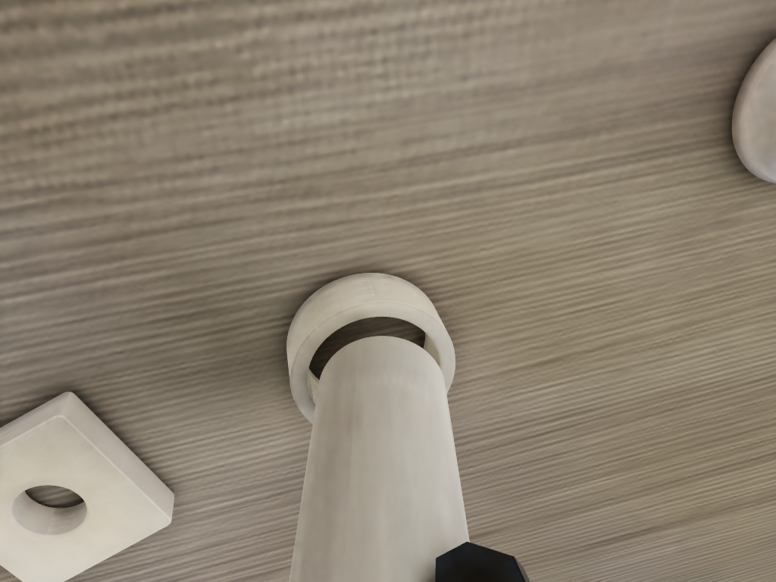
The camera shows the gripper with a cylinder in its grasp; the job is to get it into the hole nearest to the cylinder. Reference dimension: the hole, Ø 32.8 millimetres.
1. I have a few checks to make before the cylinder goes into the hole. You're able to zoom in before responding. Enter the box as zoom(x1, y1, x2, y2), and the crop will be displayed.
zoom(150, 172, 560, 582)
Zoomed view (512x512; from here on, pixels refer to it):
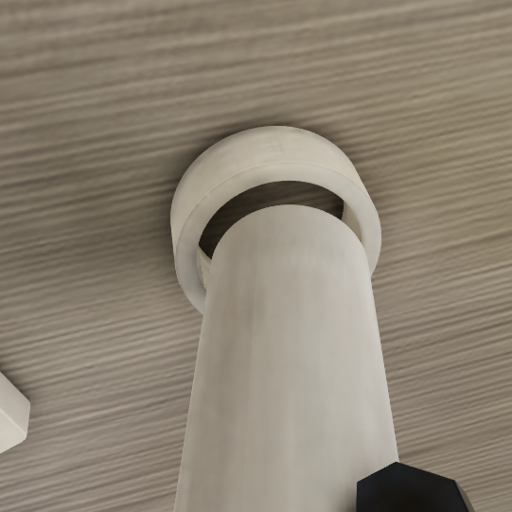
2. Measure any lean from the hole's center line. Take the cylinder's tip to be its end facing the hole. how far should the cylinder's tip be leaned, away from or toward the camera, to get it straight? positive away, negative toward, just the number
-4.6°
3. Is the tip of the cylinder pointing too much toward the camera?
No
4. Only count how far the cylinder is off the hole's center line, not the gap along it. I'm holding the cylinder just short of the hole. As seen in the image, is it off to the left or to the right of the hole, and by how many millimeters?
To the right, 0.7 mm
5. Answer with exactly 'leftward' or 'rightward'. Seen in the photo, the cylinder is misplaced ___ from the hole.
rightward
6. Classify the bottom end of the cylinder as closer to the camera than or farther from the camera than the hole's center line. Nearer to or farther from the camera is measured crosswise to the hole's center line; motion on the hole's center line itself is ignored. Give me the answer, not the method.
closer
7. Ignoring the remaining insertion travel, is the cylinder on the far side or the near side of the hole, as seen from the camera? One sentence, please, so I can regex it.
It is on the near side.
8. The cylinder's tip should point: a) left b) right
a
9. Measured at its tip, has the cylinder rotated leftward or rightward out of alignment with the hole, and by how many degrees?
Rightward, 9.5°
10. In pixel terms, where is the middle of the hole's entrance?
(280, 254)
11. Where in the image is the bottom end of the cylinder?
(289, 270)
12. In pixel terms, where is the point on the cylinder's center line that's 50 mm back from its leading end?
(290, 487)
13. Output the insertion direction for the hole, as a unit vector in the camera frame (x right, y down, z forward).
[-0.19, -0.46, 0.86]
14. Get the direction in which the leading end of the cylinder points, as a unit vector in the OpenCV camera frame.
[-0.01, -0.44, 0.90]
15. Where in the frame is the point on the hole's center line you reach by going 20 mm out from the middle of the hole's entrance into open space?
(300, 320)
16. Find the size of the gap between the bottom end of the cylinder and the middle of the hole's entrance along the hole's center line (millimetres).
7.4 mm
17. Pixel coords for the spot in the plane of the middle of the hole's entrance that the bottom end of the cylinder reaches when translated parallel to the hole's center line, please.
(282, 247)
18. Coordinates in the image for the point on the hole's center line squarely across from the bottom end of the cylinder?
(287, 277)
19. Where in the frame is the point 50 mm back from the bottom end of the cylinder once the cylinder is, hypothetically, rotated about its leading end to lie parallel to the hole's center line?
(357, 491)
